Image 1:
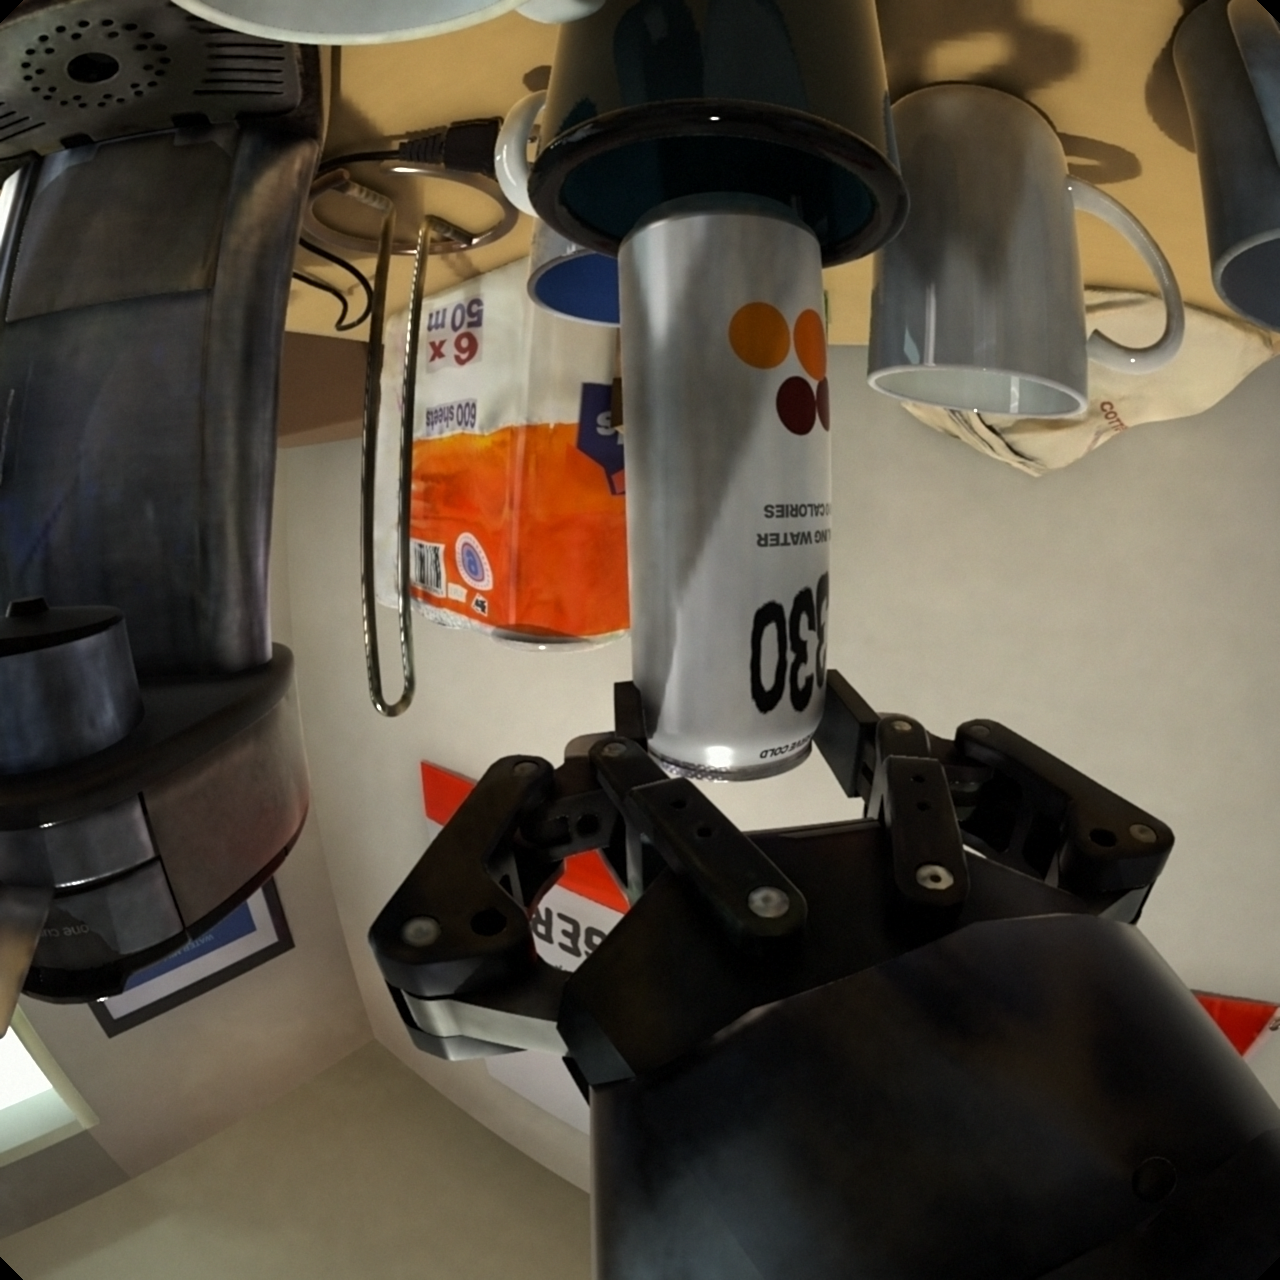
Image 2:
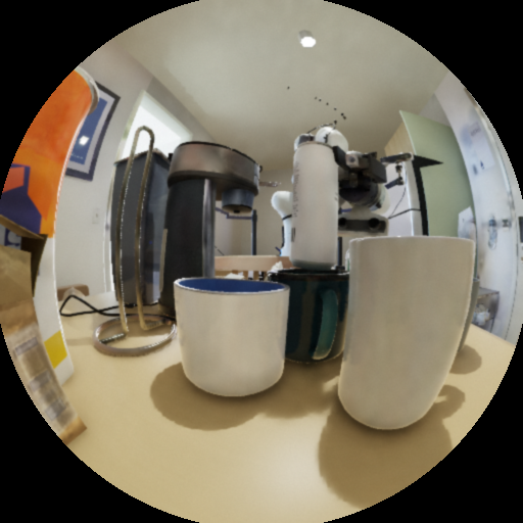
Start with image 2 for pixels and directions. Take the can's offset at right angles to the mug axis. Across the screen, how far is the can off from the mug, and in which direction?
0.7 mm to the right
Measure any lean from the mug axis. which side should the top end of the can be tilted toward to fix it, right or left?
left
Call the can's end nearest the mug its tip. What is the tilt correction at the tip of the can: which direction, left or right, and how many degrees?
Right, 5°
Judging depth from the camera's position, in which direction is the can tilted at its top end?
Toward the camera's position
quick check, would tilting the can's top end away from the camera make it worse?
no
